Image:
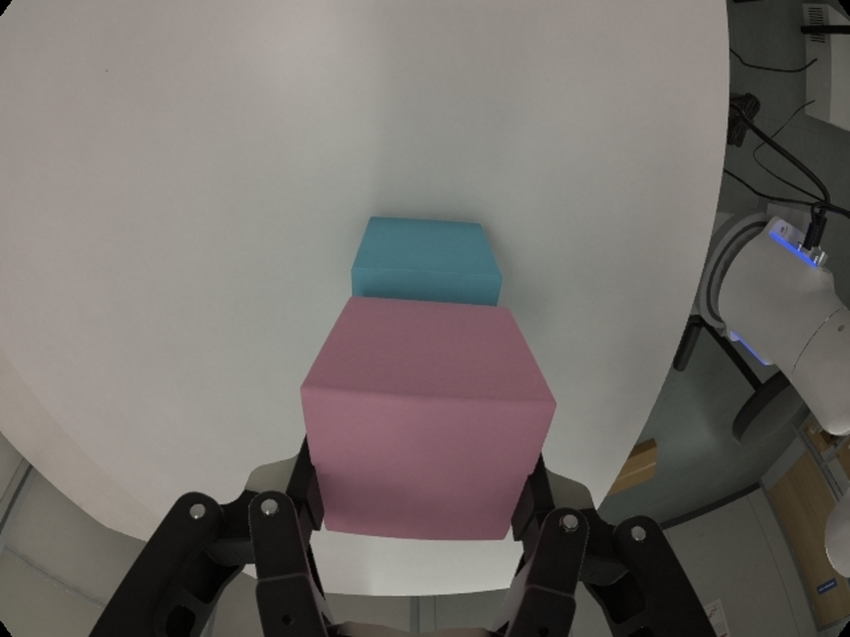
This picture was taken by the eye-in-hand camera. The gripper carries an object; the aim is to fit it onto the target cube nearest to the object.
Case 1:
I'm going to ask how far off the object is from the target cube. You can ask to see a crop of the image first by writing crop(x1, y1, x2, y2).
crop(180, 160, 630, 610)
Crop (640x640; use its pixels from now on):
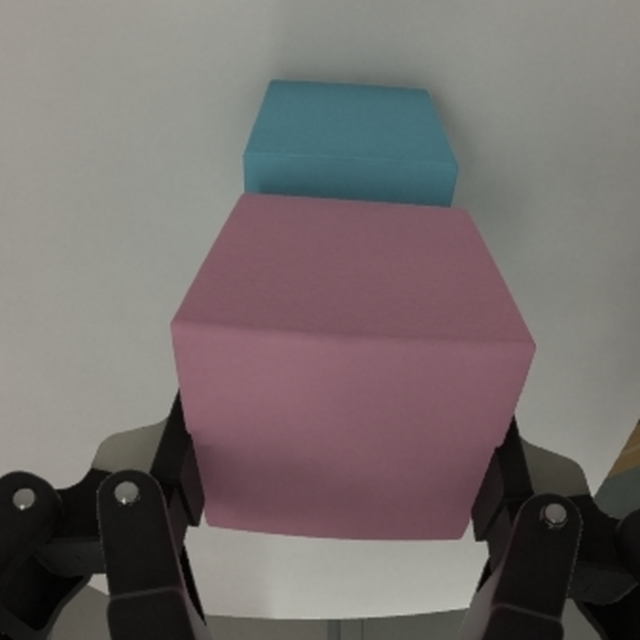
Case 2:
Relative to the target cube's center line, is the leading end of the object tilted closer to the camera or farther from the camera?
farther
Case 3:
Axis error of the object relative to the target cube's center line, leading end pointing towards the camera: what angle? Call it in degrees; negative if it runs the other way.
-12
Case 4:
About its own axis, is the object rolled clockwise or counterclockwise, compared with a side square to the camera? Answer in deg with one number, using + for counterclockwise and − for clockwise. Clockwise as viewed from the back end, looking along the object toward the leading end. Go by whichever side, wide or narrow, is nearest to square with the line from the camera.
-3
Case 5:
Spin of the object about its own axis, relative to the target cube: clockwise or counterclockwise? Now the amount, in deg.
0 deg
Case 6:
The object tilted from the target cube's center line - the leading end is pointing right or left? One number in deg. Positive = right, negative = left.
1
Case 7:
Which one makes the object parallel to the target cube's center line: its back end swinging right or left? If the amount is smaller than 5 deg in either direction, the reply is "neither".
neither
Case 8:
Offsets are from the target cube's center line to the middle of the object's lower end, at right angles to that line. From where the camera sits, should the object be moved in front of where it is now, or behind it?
in front
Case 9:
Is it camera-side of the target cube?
No.
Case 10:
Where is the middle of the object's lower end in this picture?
x=347, y=297
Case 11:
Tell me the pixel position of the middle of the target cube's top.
x=344, y=246
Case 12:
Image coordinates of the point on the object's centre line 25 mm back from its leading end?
x=346, y=351
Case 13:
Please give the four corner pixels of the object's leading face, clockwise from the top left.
x=240, y=190, x=469, y=207, x=434, y=381, x=245, y=369
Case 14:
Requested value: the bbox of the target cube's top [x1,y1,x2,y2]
[241, 152, 461, 318]
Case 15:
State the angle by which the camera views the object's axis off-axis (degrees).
32
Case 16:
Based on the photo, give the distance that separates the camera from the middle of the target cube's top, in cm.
15.5 cm
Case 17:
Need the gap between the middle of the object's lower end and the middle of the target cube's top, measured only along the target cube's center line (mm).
15.6
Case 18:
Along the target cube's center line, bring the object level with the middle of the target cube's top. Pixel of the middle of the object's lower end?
x=346, y=262
